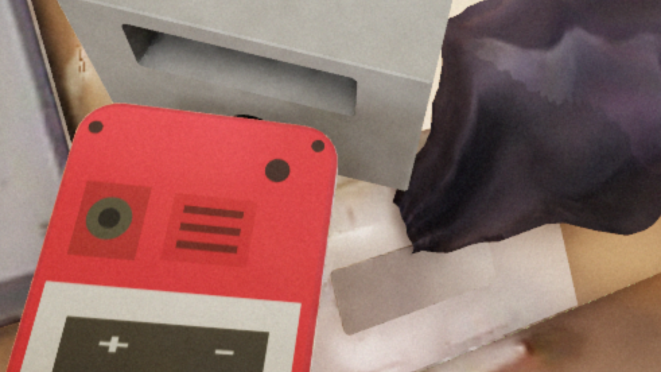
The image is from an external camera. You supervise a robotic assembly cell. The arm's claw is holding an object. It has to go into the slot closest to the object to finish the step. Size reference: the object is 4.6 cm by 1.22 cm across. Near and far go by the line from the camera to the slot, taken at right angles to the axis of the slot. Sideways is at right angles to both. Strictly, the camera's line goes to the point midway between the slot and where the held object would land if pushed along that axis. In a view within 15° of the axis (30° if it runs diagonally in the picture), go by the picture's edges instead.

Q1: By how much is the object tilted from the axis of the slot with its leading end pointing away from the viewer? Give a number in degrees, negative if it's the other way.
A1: -10.7

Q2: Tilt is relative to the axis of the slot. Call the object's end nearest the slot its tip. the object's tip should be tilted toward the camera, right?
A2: no

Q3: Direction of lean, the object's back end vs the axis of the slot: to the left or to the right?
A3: Right

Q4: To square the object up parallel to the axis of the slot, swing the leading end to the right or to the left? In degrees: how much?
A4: 12.7° right

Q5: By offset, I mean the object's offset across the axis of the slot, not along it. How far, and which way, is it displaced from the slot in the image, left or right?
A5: 0.6 mm right

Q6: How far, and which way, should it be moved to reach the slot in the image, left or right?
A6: 0.6 mm left

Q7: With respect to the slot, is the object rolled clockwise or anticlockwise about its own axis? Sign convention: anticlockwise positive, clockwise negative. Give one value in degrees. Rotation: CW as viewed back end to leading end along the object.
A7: -3.1

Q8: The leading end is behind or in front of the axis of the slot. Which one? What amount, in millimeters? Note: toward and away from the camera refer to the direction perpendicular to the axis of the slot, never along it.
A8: 1.6 mm behind

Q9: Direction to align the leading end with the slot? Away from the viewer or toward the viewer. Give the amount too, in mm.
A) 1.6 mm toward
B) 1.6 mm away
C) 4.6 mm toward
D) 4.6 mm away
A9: A

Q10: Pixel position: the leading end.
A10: (222, 123)

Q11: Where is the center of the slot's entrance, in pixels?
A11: (243, 72)

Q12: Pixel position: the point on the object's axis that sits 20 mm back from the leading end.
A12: (201, 226)

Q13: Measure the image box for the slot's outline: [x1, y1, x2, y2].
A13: [119, 22, 357, 117]

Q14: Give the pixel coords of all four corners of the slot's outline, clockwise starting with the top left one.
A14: (119, 22), (357, 79), (355, 117), (138, 65)

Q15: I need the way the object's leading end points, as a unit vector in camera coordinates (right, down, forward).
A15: [0.08, -0.95, 0.32]

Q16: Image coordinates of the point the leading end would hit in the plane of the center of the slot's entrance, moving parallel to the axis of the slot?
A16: (244, 77)

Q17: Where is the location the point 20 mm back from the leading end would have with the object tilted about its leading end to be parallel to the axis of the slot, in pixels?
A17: (178, 215)
